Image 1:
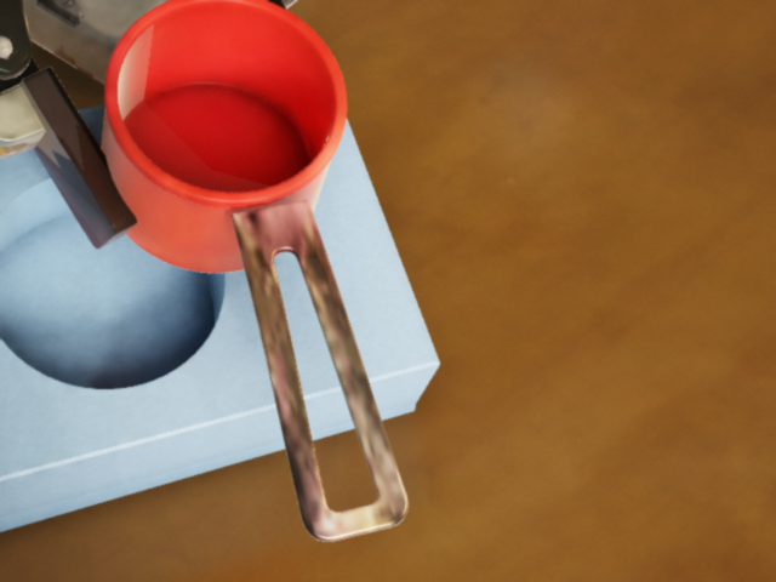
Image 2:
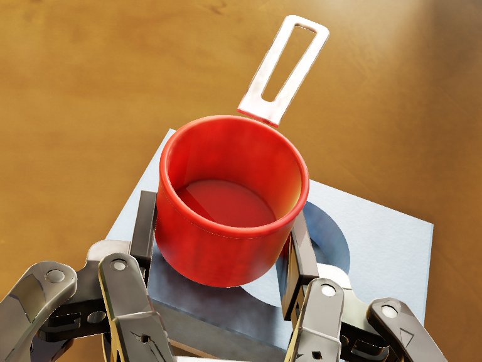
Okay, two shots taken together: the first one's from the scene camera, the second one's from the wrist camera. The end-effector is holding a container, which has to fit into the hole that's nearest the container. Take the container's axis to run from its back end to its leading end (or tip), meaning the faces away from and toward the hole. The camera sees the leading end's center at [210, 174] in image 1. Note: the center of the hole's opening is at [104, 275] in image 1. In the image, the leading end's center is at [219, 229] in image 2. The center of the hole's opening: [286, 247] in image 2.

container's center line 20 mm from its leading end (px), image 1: [219, 131]
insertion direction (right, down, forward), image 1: [-0.20, 0.41, 0.89]
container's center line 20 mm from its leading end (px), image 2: [228, 198]
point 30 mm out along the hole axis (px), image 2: [305, 204]
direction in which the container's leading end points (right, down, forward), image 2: [-0.19, 0.61, 0.77]
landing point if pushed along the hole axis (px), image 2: [214, 247]
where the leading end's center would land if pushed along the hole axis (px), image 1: [204, 201]
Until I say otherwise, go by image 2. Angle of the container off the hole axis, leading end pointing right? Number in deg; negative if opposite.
-1
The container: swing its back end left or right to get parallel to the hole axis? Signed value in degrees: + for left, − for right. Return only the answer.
1
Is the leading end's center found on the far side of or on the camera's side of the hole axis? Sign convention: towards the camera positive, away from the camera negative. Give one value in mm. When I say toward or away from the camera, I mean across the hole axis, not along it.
12.5
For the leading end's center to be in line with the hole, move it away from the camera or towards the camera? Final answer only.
away
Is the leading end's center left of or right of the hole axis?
left
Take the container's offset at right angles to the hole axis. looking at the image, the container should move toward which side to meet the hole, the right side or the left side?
the right side
